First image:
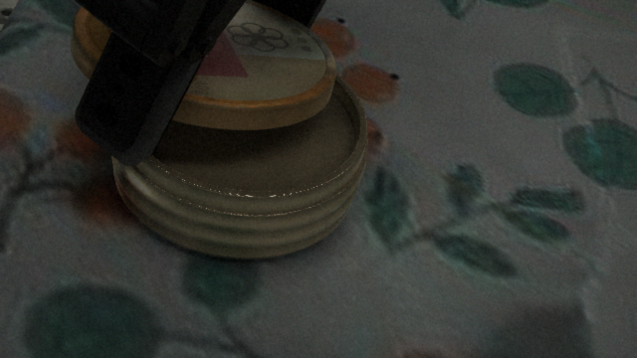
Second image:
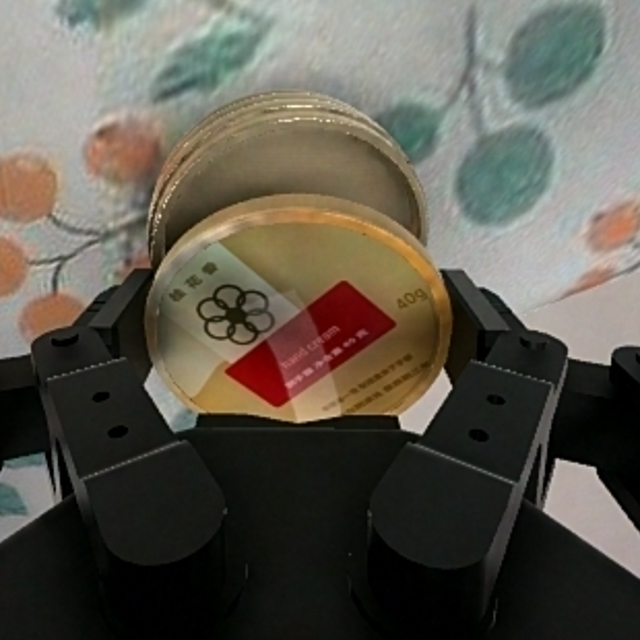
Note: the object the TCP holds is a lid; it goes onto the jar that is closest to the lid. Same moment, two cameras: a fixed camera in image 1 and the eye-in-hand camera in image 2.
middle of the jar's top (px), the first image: (244, 110)
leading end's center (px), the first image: (203, 63)
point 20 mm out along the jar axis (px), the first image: (253, 53)
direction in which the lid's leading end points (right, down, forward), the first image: [-0.22, 0.84, 0.50]
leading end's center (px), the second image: (297, 322)
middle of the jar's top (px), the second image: (296, 252)
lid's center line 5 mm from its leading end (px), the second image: (297, 336)
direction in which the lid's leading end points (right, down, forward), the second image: [0.01, -0.47, 0.88]
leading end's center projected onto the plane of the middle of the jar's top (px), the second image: (291, 301)
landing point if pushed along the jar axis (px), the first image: (200, 86)
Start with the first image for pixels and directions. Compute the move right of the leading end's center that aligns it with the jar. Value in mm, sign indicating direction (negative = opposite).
13.3
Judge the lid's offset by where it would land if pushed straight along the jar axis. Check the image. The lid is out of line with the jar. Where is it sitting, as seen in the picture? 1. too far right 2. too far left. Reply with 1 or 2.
2
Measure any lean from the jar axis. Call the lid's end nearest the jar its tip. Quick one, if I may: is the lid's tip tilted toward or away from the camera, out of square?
Toward
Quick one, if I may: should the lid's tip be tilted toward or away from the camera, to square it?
Away
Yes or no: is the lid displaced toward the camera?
No
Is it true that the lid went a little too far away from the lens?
Yes
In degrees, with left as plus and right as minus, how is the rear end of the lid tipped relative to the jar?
-4°
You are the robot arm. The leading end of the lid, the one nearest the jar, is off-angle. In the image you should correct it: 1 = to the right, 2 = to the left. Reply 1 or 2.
1
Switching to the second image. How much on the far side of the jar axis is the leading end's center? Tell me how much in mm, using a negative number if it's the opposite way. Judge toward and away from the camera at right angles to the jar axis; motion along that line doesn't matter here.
14.6
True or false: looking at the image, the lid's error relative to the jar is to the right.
False
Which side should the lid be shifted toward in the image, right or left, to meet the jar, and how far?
Right, 5.2 mm
